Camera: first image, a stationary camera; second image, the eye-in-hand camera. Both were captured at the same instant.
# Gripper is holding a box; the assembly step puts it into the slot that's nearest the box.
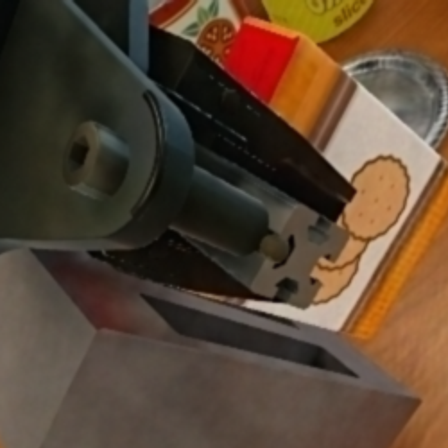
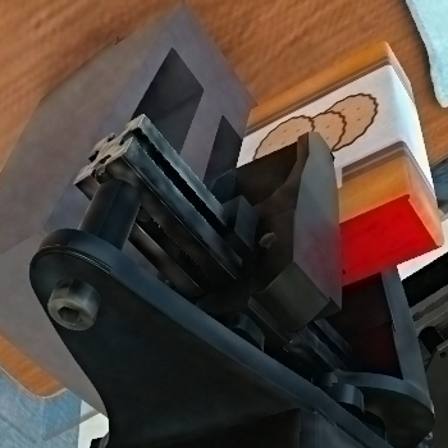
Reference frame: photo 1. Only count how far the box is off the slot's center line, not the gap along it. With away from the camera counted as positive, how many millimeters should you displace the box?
4.7 mm
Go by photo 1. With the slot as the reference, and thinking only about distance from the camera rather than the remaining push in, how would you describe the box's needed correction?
Further from the camera
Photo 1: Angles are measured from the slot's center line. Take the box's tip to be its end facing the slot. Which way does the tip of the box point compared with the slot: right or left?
Right
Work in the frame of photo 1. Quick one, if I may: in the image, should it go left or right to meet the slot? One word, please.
right
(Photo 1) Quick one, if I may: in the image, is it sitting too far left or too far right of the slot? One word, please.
left
